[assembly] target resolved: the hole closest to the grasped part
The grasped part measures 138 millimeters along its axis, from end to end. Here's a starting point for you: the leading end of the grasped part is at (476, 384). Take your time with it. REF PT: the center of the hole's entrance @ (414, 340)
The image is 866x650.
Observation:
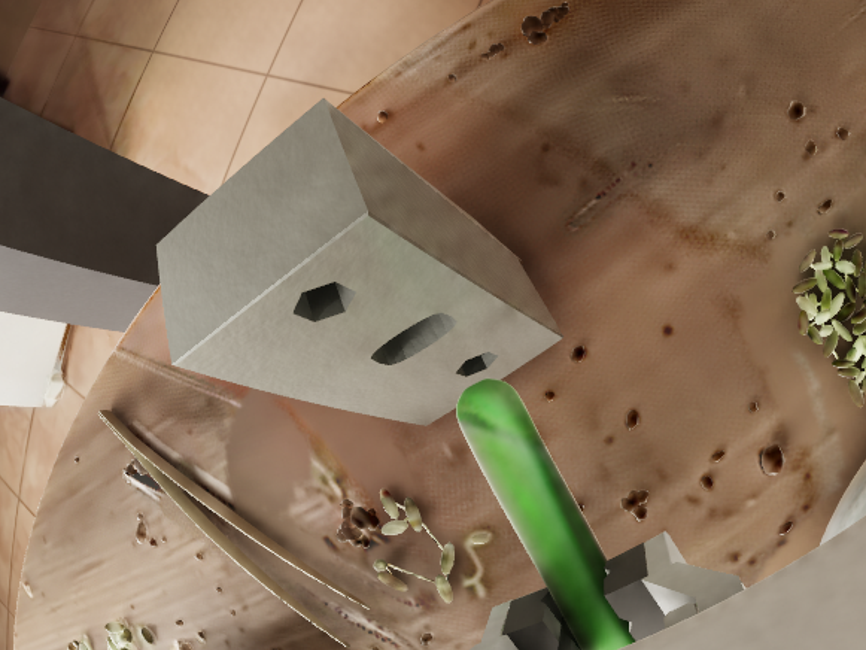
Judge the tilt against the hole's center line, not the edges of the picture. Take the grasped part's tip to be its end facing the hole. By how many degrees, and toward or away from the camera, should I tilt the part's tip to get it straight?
8.5 degrees, away from the camera.

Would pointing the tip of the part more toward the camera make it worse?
Yes

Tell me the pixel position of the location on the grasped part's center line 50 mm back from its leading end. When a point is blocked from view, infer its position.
(575, 577)

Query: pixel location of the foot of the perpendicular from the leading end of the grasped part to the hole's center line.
(437, 391)

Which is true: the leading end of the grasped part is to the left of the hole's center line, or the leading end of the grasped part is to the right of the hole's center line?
Right

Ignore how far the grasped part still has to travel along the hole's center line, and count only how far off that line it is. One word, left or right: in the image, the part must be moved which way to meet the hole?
left

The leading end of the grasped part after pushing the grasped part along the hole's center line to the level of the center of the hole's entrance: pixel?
(452, 335)

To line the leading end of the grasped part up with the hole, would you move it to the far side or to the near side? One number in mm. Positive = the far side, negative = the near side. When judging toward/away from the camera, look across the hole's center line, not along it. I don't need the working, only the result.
-6.3

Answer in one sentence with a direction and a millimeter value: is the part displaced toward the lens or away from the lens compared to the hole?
It is displaced 6.3 mm away from the lens.

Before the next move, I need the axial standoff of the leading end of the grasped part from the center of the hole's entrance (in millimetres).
13.8 mm
